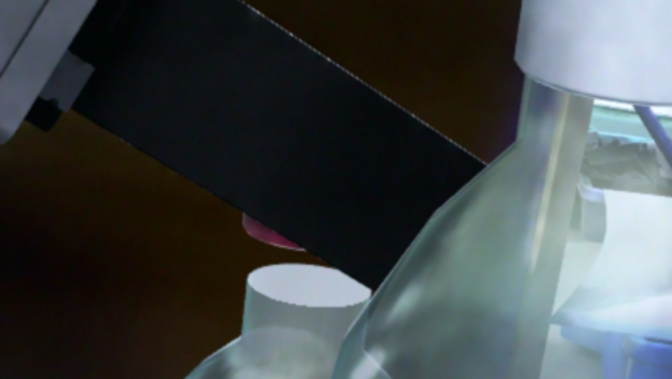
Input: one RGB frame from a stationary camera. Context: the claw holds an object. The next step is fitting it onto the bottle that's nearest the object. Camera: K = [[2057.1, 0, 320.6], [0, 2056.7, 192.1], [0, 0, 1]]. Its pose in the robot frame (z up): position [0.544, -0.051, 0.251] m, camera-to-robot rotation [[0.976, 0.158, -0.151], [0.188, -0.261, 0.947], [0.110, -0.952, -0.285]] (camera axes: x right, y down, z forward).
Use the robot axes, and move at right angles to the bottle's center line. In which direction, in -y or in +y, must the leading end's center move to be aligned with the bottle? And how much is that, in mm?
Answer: -y, 6 mm

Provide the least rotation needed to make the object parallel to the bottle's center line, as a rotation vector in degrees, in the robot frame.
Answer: [4, 1, 0]

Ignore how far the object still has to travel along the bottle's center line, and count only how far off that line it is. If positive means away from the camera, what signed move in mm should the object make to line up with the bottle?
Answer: -6 mm

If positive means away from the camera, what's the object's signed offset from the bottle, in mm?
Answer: +6 mm

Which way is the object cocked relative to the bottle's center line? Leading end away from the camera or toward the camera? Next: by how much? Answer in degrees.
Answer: Toward, 4°

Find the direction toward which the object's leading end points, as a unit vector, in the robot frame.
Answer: [0.02, -0.07, -1.00]

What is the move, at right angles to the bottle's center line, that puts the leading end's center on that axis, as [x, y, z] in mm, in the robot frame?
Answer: [1.5, -6.2, 0.0]

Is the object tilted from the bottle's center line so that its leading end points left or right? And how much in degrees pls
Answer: Right, 1°

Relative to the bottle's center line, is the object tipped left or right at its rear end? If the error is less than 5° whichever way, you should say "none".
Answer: none
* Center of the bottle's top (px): (309, 284)
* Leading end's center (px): (312, 235)
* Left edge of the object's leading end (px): (241, 228)
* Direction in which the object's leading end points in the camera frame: [-0.10, 0.97, 0.22]
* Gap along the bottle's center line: 7 mm
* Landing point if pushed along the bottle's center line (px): (308, 272)
